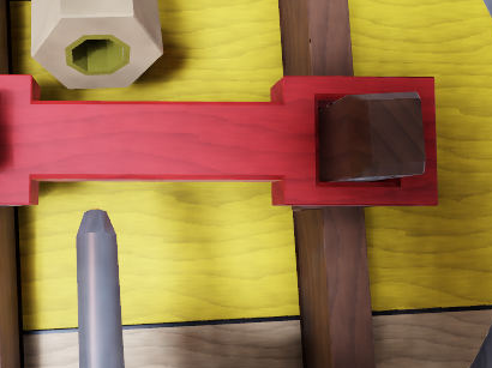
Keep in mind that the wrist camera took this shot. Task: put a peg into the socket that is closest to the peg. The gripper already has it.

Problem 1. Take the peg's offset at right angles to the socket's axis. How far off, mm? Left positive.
2 mm
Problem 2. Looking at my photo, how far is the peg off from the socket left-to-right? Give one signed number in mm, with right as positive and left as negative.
-2 mm
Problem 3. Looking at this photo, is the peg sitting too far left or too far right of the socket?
It's sitting too far left.
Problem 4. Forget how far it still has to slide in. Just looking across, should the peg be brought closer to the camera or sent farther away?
farther away
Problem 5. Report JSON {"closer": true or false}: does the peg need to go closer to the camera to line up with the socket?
{"closer": false}
